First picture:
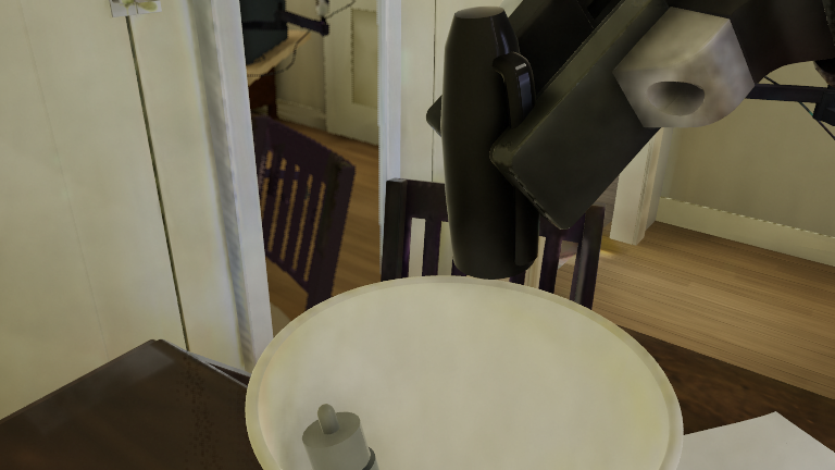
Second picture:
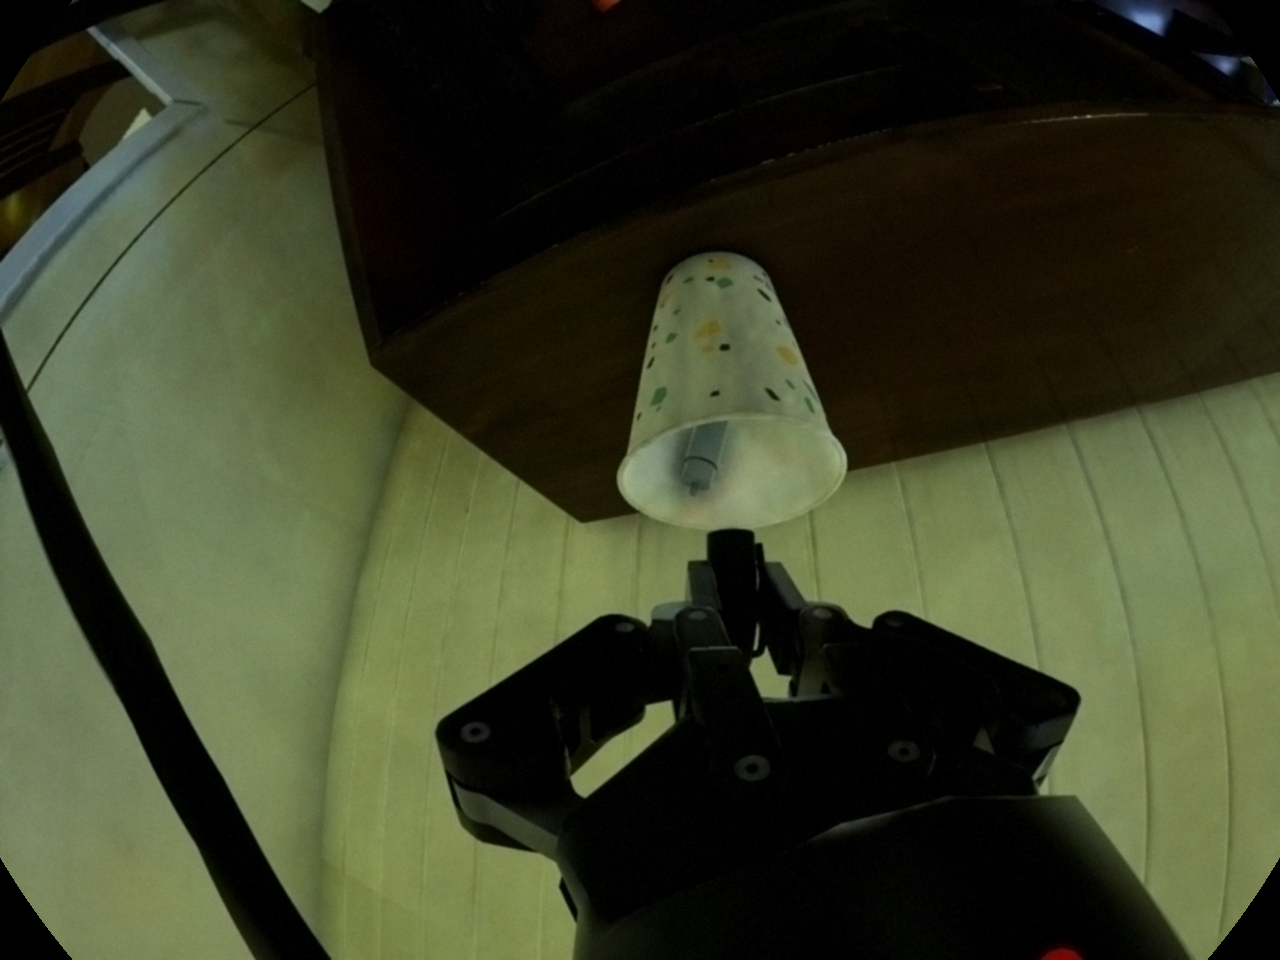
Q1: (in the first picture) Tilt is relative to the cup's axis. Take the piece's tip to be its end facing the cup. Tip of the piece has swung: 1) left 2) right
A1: 2
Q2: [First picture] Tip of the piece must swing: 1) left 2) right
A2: 1
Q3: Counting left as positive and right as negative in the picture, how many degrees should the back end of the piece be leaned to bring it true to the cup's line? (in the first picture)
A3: -6.0°
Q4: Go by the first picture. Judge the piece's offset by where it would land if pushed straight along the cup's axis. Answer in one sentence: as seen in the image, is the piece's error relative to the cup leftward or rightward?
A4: Its error is rightward.
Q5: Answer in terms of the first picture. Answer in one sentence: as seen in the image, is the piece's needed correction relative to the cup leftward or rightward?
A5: Its needed correction is leftward.
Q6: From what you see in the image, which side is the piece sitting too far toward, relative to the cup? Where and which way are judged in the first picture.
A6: The right
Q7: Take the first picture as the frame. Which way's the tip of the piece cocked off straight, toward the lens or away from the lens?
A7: Away
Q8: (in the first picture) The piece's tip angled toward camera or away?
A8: away
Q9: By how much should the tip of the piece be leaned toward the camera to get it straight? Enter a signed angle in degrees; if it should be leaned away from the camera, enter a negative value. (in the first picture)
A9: 5.6°
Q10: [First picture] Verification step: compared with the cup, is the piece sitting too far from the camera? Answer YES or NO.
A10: YES
